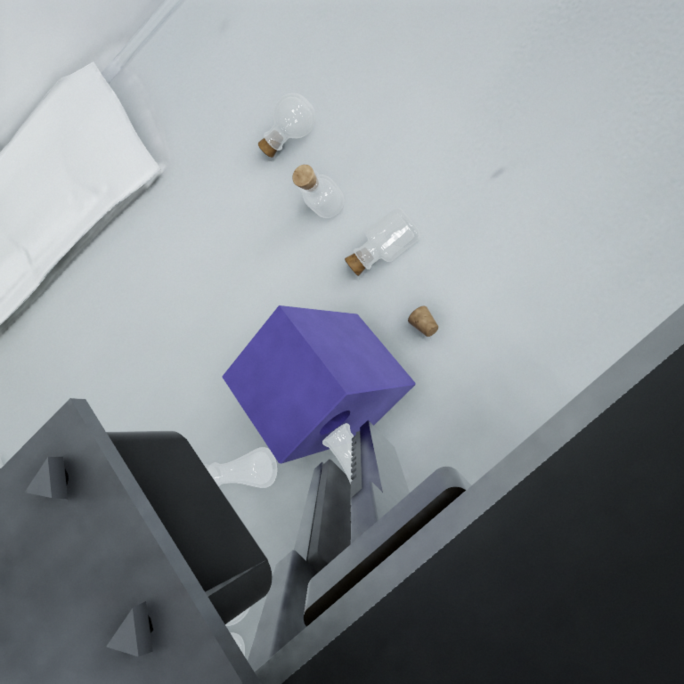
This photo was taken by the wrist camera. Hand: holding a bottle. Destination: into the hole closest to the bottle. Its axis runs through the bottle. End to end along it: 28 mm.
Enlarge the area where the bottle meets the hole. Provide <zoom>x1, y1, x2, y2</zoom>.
<zoom>280, 380, 380, 480</zoom>
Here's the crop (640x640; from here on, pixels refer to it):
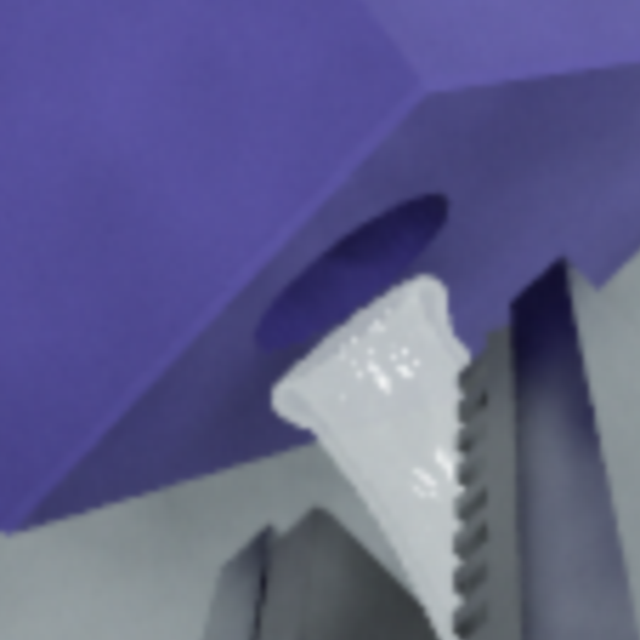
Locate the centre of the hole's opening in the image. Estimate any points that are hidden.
(351, 273)
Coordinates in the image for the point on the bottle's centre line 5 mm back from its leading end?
(407, 413)
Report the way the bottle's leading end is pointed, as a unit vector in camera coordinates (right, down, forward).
[-0.60, -0.76, 0.26]
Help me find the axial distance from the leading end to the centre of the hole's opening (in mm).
1.4
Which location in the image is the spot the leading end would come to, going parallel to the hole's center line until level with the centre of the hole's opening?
(332, 310)
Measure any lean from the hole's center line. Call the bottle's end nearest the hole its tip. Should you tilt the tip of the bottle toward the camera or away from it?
away
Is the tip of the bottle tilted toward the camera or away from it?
toward
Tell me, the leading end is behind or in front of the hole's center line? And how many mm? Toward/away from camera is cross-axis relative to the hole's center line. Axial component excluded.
3.4 mm behind
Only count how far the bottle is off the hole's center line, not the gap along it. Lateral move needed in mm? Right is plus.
1.8 mm
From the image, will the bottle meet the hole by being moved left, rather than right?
No
